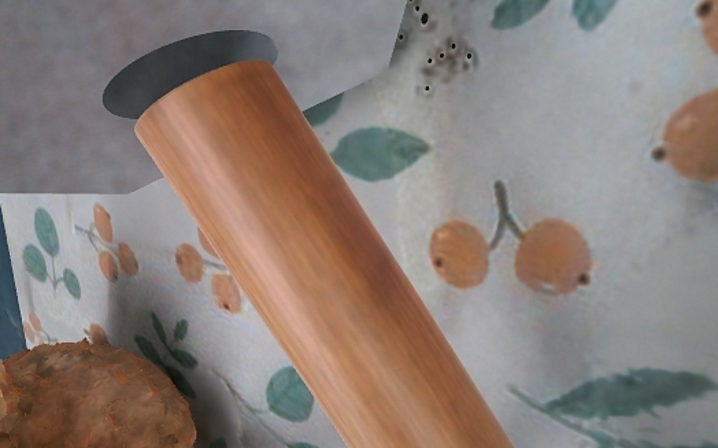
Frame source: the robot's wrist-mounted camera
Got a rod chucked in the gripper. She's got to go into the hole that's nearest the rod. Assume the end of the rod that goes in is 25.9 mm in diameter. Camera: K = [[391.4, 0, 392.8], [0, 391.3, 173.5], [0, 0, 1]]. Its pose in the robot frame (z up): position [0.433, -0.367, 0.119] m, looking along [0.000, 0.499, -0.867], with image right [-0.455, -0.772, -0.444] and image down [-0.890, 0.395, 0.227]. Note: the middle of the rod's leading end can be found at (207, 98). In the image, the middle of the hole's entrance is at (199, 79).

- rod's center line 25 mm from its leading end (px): (284, 214)
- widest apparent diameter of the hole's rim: 183 px
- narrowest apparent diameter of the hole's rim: 72 px
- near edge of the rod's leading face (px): (196, 74)
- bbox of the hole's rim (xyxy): [102, 30, 277, 119]
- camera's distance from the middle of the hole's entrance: 8.1 cm
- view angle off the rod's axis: 74 degrees
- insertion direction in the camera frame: [-0.46, -0.89, 0.00]
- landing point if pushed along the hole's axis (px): (198, 79)
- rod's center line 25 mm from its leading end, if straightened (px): (271, 222)

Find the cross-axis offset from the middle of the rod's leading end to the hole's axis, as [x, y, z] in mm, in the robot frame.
[0.0, -0.1, -0.2]

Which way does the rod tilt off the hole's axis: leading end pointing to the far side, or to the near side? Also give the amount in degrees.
4 degrees to the near side

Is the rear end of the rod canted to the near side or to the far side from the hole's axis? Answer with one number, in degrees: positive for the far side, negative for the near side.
4

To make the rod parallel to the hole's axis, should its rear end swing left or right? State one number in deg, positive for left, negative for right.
6

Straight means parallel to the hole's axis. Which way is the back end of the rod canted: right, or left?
It's canted right.

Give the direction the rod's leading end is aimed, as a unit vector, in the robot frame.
[0.99, 0.02, 0.12]
